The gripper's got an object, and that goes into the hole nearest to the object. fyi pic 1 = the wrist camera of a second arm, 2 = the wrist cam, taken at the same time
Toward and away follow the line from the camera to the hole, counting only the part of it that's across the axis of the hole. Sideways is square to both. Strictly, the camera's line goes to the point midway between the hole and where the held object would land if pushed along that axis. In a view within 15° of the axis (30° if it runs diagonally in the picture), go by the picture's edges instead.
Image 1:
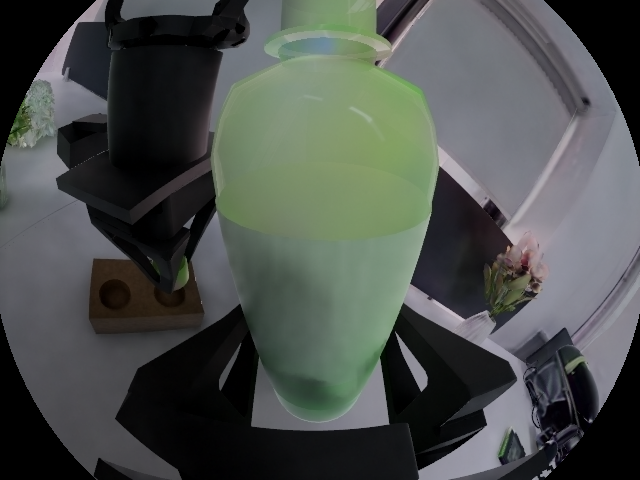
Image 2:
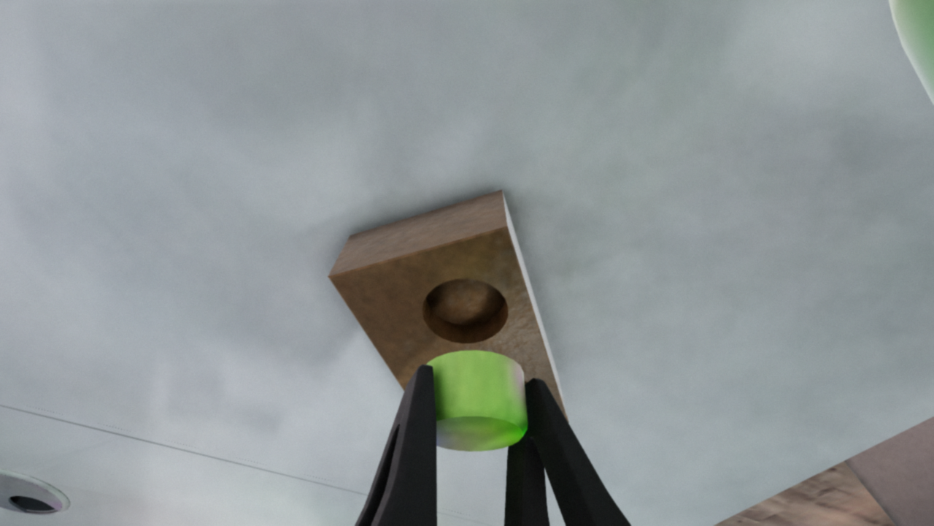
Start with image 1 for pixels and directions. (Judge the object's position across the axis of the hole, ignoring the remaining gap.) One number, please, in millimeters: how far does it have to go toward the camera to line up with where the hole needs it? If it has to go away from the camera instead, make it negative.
-3 mm
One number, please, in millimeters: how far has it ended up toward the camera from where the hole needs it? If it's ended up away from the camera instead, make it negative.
+3 mm
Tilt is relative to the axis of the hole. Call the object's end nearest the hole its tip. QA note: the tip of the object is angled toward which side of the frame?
Right
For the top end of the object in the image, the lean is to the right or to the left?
left
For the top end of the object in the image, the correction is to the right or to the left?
right
